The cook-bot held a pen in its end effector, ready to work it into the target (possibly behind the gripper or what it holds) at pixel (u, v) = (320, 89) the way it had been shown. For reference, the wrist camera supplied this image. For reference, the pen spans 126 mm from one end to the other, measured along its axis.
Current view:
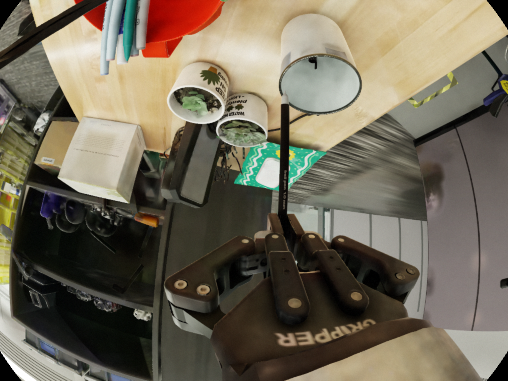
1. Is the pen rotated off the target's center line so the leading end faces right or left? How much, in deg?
Right, 1°
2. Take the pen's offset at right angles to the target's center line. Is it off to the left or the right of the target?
left
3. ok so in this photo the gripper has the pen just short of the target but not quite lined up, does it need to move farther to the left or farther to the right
farther to the right
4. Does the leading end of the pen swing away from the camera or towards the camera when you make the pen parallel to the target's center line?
Away
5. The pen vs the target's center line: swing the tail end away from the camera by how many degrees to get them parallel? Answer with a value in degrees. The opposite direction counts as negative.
-18
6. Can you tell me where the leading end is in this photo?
(285, 90)
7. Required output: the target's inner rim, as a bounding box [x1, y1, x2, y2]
[280, 57, 359, 114]
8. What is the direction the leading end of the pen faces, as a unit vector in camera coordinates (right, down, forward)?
[0.04, -1.00, 0.01]
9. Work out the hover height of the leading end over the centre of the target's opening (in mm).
2.7 mm
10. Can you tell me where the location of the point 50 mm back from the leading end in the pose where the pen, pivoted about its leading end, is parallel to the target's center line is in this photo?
(284, 136)
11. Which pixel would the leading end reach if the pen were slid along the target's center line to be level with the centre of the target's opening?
(285, 88)
